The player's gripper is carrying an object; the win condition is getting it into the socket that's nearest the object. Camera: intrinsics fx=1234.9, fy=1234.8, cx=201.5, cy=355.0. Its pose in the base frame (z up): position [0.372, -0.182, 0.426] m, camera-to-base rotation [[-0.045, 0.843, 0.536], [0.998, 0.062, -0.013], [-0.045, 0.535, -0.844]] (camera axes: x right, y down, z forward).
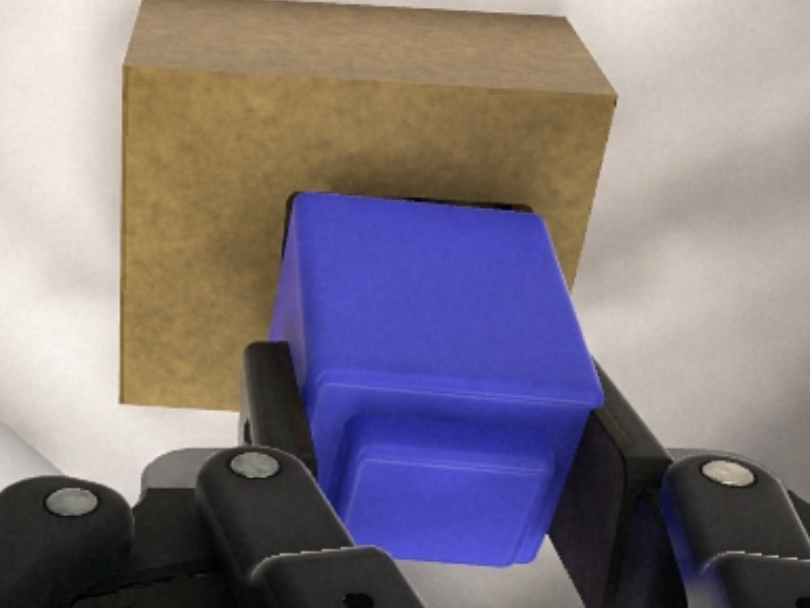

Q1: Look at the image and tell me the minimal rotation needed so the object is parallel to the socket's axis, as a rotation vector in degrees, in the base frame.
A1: [2, -9, 0]
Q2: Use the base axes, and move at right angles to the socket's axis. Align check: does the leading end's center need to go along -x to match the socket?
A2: no
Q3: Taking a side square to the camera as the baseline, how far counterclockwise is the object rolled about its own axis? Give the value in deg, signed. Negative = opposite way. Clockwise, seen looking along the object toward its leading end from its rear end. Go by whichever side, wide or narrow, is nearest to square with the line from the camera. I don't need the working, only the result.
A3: -20
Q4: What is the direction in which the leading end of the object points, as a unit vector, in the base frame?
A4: [-0.15, -0.04, -0.99]
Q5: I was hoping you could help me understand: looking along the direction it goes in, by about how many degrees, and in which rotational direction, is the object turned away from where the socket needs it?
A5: 4° clockwise
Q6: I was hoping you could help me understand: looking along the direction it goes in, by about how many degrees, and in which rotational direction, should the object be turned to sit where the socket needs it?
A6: 4° counterclockwise
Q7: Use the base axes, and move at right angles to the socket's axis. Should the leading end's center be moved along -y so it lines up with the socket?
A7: no
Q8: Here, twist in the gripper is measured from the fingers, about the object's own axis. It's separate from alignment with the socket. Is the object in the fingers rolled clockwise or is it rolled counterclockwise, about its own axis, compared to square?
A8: clockwise
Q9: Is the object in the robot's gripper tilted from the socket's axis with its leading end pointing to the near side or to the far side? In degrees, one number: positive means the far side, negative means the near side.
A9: -9
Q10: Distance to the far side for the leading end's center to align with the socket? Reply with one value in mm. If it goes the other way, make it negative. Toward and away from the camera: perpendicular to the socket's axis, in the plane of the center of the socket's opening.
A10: +4
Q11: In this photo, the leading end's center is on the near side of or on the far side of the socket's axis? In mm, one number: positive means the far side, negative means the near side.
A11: -4
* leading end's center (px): (397, 286)
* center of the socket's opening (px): (397, 293)
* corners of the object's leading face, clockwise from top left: (295, 185), (545, 209), (488, 375), (263, 355)
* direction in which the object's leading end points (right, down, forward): [0.01, -0.66, 0.76]
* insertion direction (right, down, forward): [0.04, -0.53, 0.84]
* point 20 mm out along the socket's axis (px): (410, 363)
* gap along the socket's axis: 5 mm
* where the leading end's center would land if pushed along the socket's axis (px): (394, 270)
